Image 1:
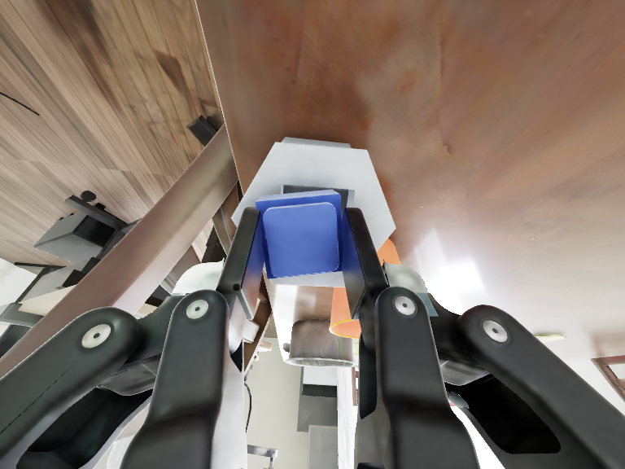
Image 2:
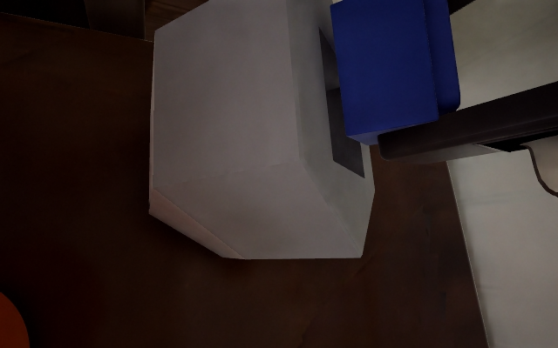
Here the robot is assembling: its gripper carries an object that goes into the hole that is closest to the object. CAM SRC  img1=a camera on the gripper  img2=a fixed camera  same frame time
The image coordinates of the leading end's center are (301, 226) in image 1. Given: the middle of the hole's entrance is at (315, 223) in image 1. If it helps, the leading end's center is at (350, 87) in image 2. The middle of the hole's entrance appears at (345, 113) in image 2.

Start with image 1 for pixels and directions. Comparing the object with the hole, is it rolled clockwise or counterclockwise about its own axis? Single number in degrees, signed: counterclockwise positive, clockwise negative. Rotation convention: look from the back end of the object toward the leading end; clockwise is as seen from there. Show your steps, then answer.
Across its leading end, its midline runs from (267, 229) to (334, 223)
Matched to the hole, that would run from (267, 224) to (334, 228)
So it's rolled about 9° counterclockwise
Final answer: 9
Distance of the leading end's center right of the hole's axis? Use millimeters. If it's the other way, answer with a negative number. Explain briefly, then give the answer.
Leading end at (301, 226), hole at (315, 223)
Gap along the axis ≈ 2.8 mm
Pushed straight in, it lands at (301, 224)
Its miss has a component of 14.2 px left
Scale that way ≈ 2.07 px/mm
Offset = 14.2 / 2.07 = 6.9 mm
Final answer: -6.9
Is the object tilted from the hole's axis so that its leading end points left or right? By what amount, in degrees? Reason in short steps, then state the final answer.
Leading end at (301, 226)
20 mm back along its center line: (302, 239)
If it were straight, that would be at (300, 240)
The difference has a component of 1.6 px right
At about 2.61 px/mm, that's 1.6 / 2.61 = 0.6 mm
Its back end leans asin(0.6 / 20) = 2° that way, so its leading end points left
Final answer: left, 2°
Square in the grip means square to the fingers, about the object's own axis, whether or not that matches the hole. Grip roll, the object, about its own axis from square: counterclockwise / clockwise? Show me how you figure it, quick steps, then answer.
Across its leading end, its midline runs from (267, 229) to (334, 223)
Square in the fingers, that would run from (267, 225) to (334, 226)
So it's rolled about 7° counterclockwise
Final answer: counterclockwise
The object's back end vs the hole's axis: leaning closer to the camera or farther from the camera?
closer
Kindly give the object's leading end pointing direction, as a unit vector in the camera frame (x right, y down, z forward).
[-0.07, -0.28, 0.96]
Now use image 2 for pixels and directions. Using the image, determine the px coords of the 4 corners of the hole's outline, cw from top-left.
(318, 25), (352, 83), (365, 178), (333, 160)
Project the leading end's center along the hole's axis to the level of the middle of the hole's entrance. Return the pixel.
(341, 90)
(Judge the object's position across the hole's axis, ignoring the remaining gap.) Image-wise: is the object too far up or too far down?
Too far up
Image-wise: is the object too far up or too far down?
Too far up
